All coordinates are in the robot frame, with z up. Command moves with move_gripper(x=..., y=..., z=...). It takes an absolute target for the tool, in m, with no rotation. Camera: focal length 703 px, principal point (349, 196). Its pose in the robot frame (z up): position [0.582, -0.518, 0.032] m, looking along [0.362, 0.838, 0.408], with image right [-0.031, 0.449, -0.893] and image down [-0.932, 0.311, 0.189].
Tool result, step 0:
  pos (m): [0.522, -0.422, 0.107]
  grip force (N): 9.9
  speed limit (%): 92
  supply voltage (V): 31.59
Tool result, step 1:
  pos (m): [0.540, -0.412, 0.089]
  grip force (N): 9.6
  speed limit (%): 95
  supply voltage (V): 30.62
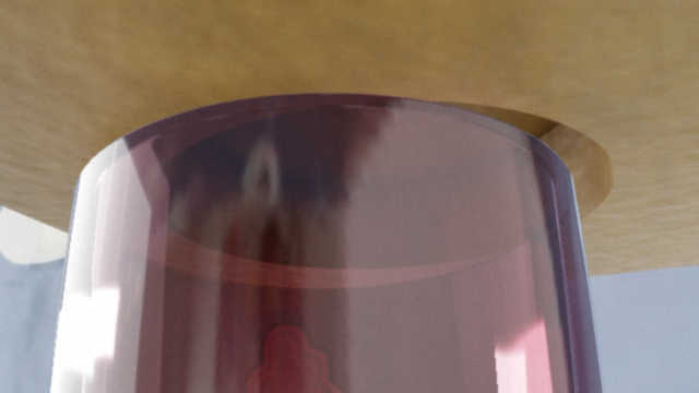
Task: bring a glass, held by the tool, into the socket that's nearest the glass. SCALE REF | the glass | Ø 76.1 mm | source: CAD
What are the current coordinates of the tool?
[0.540, -0.412, 0.089]
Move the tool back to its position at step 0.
move_gripper(x=0.522, y=-0.422, z=0.107)
